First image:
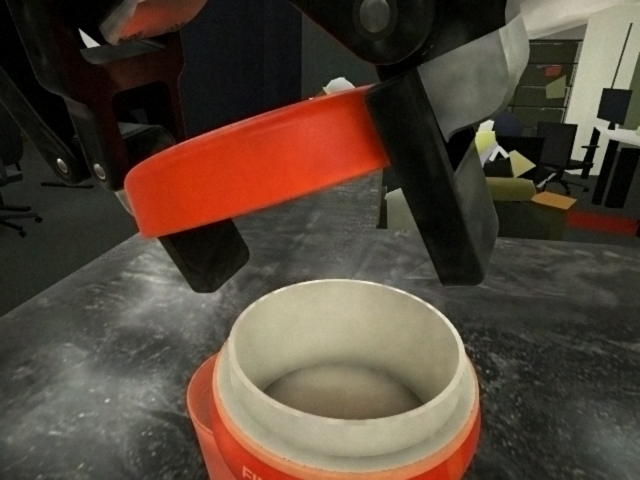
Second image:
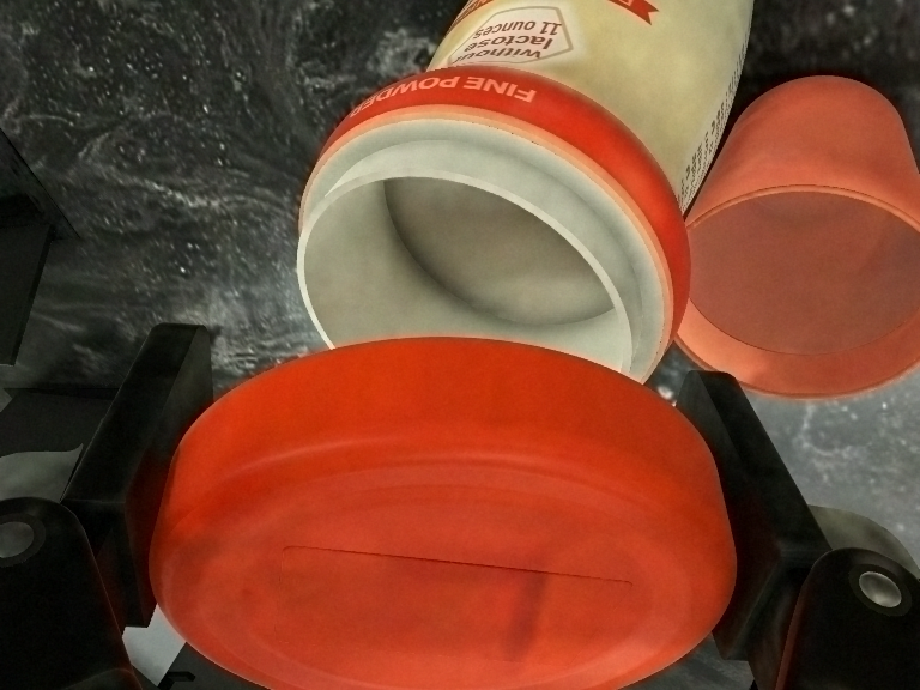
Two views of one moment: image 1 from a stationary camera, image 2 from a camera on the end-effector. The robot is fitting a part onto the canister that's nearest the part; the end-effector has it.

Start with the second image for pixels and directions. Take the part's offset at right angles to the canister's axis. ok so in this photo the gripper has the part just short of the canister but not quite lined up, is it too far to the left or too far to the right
too far to the right

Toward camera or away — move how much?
6.9 mm away from the camera.

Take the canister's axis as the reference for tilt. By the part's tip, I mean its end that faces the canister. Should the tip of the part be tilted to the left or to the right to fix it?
The tip should be tilted to the right.
